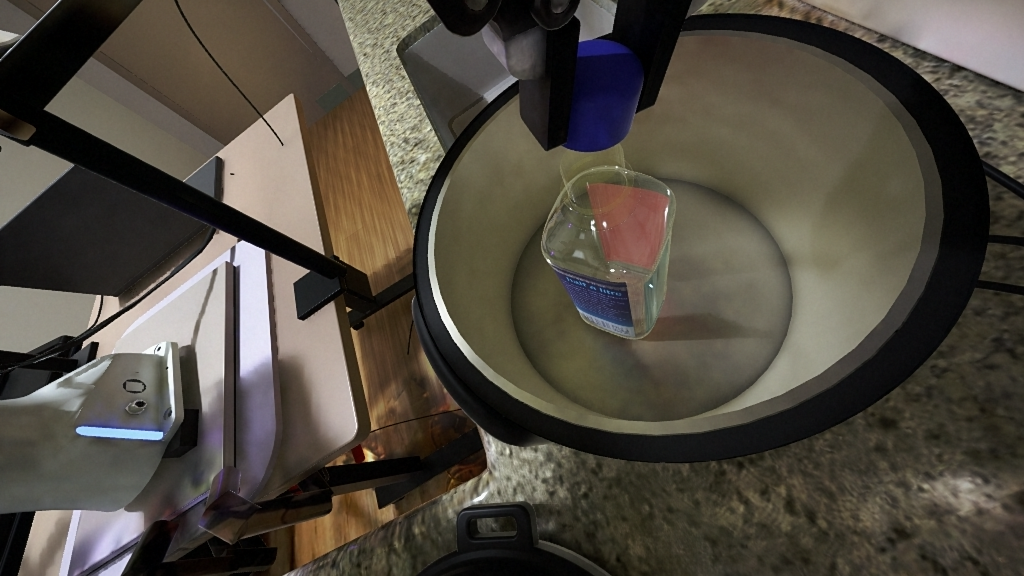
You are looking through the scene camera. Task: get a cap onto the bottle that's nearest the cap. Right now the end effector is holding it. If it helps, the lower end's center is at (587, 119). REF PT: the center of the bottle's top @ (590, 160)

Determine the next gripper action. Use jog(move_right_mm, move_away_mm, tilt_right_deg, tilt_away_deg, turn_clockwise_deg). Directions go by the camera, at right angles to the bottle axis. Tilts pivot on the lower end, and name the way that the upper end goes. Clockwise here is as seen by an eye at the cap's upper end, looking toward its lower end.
jog(-2.0, -3.8, -16, 3, 0)
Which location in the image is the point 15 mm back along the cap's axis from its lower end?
(593, 80)
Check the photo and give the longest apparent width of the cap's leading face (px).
87 px
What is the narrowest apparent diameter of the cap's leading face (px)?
63 px
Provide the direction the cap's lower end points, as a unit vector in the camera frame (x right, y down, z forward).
[0.09, 0.37, 0.92]
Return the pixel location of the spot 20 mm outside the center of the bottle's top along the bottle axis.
(581, 120)
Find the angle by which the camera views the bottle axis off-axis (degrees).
44°
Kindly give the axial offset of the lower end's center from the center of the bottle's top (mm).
16 mm
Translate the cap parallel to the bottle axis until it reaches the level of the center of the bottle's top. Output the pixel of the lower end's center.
(594, 152)
